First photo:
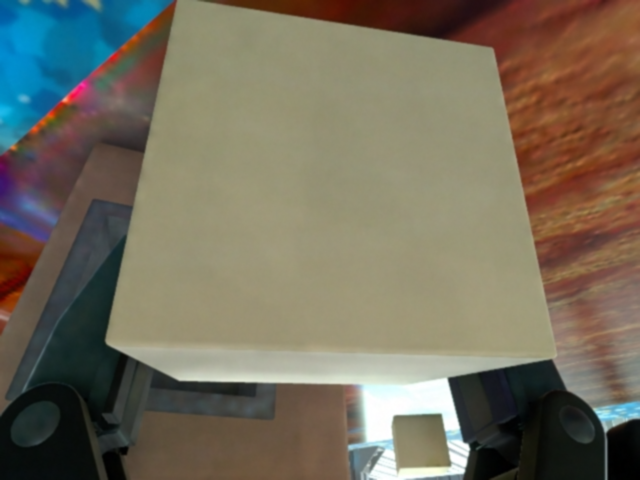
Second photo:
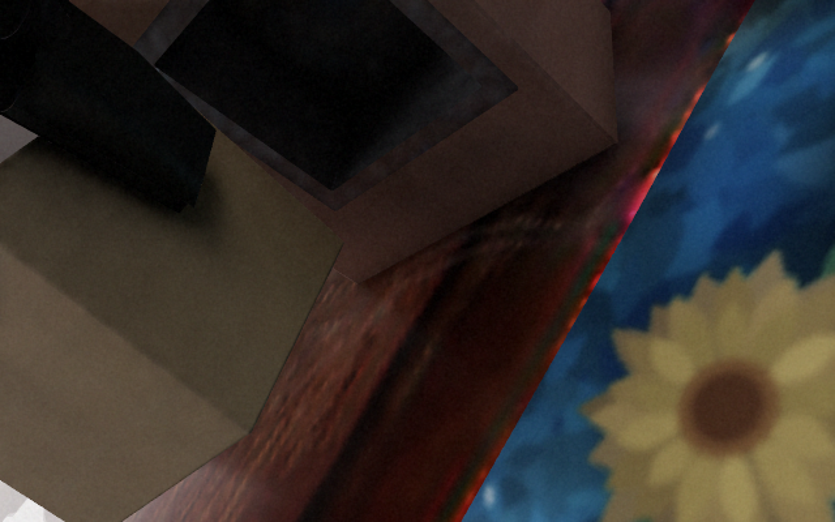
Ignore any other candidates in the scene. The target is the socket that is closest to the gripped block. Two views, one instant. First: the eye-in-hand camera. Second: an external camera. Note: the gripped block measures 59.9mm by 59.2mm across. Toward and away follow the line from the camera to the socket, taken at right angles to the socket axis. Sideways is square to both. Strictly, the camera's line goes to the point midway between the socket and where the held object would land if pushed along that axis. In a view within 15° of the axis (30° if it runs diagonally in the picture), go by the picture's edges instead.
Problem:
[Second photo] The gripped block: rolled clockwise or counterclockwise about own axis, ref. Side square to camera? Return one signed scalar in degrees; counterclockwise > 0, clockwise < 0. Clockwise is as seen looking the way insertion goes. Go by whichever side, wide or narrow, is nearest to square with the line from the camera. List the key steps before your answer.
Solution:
Across its leading end, its midline runs from (81, 143) to (273, 302)
Square to the camera, that would run from (78, 147) to (276, 299)
So it's rolled about 3° clockwise
=> -3
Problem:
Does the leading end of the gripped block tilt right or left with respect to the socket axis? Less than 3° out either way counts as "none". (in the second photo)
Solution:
right
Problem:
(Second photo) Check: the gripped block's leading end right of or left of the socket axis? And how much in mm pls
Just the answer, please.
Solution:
left, 16.8 mm
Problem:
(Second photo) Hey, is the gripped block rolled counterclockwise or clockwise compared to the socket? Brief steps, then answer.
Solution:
Across its leading end, its midline runs from (81, 143) to (273, 302)
Matched to the socket, that would run from (84, 140) to (270, 305)
So it's rolled about 2° counterclockwise
=> counterclockwise
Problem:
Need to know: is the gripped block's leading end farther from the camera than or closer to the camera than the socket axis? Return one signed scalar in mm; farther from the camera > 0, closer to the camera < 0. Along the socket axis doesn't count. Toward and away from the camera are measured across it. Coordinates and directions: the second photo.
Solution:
28.9
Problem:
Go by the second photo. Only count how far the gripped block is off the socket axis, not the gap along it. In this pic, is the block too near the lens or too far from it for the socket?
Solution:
Too far
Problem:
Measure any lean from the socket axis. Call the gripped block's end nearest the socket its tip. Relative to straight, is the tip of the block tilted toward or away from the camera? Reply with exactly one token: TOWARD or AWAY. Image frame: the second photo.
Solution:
AWAY
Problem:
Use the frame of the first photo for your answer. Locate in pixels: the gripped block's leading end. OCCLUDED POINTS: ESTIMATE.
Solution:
(299, 275)
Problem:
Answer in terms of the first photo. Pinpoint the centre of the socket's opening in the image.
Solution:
(176, 299)
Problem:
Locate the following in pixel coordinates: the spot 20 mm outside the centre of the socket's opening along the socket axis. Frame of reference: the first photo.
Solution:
(181, 269)
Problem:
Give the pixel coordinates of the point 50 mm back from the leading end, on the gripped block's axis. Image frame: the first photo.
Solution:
(334, 190)
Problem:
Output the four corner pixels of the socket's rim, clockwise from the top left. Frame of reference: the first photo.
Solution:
(106, 214), (267, 246), (256, 397), (41, 378)
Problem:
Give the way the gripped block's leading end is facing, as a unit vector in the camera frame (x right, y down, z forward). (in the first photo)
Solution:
[-0.17, 0.38, 0.91]
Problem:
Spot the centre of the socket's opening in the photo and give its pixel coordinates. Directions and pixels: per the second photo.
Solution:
(314, 75)
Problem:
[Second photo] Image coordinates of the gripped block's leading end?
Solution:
(182, 227)
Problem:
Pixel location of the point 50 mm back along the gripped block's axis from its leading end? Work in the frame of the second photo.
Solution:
(65, 364)
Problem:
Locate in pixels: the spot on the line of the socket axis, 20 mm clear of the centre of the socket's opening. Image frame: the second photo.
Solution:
(296, 128)
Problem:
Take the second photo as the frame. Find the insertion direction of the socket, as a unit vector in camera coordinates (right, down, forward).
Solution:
[0.13, -0.79, 0.60]
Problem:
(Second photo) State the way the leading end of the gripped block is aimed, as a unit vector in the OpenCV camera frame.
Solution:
[0.18, -0.56, 0.80]
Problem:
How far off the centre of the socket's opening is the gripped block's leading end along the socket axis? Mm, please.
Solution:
38.0 mm
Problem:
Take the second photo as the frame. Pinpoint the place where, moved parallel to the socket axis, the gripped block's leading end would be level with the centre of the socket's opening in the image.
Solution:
(225, 123)
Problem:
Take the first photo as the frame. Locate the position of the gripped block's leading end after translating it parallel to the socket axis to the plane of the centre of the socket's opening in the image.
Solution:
(267, 329)
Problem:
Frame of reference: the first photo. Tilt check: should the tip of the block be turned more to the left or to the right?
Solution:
left
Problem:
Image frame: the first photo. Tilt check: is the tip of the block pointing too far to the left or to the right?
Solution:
right
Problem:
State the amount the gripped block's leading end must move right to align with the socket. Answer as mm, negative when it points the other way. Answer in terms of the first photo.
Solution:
-33.4
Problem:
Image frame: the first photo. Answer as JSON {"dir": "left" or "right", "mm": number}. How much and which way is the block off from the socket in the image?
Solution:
{"dir": "right", "mm": 33.4}
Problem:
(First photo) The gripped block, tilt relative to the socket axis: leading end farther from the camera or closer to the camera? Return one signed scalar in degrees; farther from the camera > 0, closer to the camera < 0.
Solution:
16
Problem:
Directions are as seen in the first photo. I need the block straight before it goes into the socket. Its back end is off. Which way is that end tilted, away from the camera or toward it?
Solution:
Toward the camera.
